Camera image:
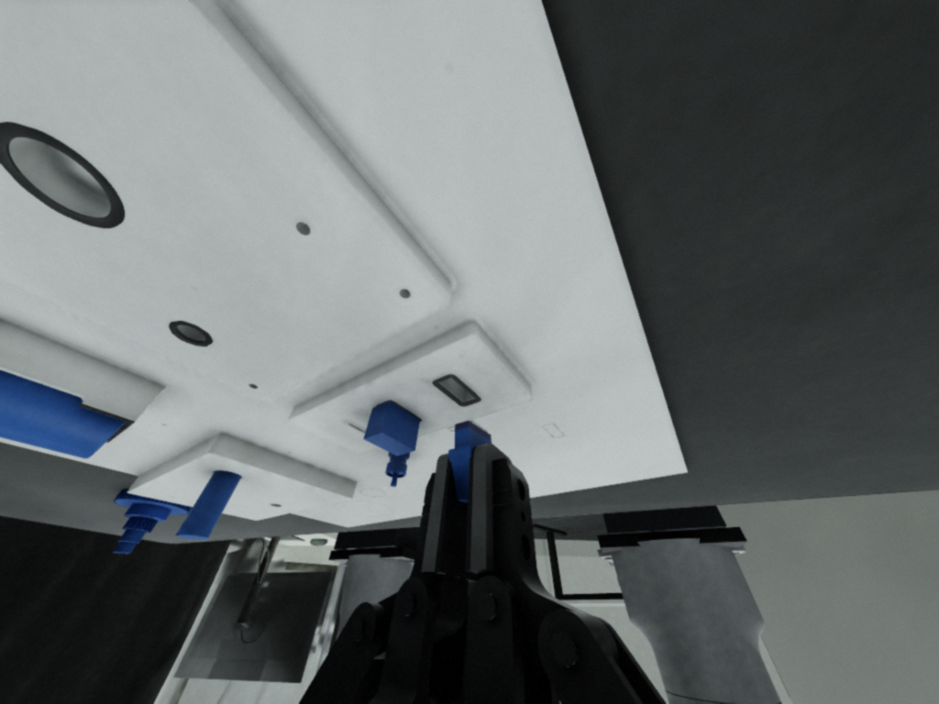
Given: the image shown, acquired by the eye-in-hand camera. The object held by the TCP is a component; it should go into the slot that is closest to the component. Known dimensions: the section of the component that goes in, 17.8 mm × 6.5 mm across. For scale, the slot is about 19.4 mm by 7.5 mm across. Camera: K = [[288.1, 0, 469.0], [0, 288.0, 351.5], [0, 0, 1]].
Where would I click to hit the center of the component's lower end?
(473, 429)
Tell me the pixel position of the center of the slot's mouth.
(457, 391)
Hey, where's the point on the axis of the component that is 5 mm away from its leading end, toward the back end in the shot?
(473, 441)
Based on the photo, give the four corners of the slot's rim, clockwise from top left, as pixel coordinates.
(437, 383), (451, 377), (476, 399), (463, 404)
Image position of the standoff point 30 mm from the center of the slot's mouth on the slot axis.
(453, 459)
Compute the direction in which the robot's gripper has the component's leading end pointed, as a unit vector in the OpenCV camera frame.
[-0.01, -0.79, 0.61]
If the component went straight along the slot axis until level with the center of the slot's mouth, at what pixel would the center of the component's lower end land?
(474, 396)
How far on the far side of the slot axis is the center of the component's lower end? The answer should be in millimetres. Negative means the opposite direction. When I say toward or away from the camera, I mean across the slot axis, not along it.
4
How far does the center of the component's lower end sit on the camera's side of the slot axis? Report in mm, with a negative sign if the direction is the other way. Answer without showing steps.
-4
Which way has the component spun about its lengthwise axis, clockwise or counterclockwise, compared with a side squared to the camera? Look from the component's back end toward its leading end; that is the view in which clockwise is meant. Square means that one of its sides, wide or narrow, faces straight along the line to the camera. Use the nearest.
Counterclockwise
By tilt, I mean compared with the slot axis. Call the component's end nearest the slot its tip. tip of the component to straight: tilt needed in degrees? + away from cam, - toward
+5°
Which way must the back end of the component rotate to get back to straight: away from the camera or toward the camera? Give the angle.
Toward the camera, 5°
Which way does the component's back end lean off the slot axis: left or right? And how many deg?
Right, 2 deg
